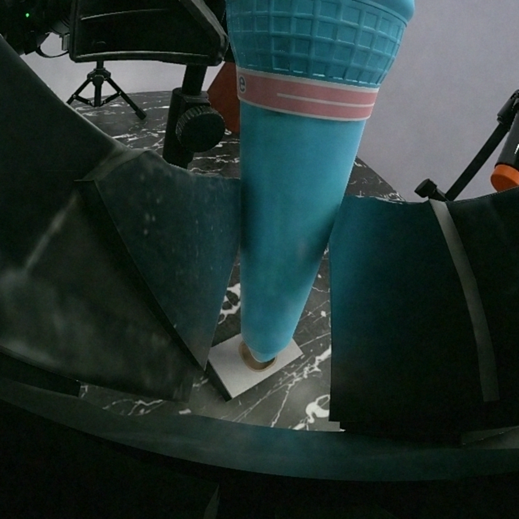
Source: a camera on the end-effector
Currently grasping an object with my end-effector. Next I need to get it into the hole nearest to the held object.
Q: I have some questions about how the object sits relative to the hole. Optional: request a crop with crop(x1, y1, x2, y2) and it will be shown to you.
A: crop(200, 290, 350, 440)
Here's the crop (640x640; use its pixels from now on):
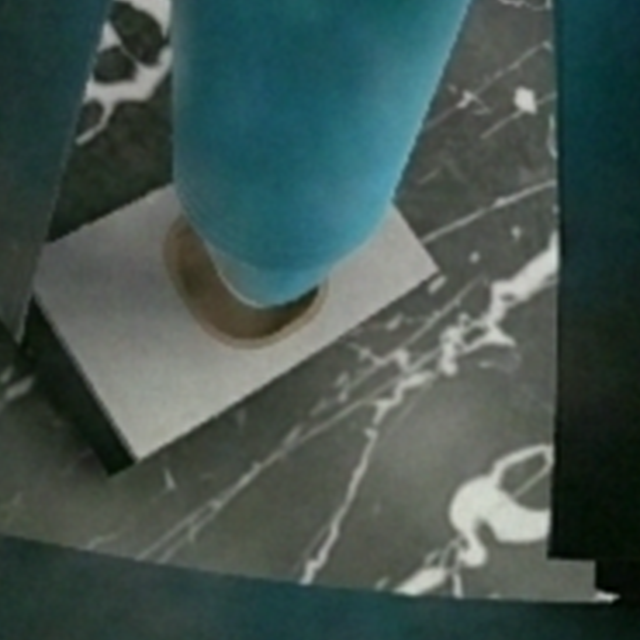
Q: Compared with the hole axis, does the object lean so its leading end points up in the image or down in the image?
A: down
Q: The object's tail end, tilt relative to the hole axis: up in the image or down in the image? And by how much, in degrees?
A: 3° up
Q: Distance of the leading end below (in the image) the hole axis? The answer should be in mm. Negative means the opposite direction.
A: 2.9
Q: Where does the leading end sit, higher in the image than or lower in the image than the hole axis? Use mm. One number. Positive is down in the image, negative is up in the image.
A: 2.9
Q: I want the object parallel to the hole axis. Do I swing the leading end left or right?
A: left
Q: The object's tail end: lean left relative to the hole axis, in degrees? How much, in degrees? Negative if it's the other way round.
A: 15
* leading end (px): [265, 265]
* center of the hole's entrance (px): [247, 266]
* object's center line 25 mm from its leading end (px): [277, 205]
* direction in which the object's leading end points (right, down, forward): [-0.06, 0.67, 0.74]
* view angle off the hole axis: 26°
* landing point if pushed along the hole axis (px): [247, 281]
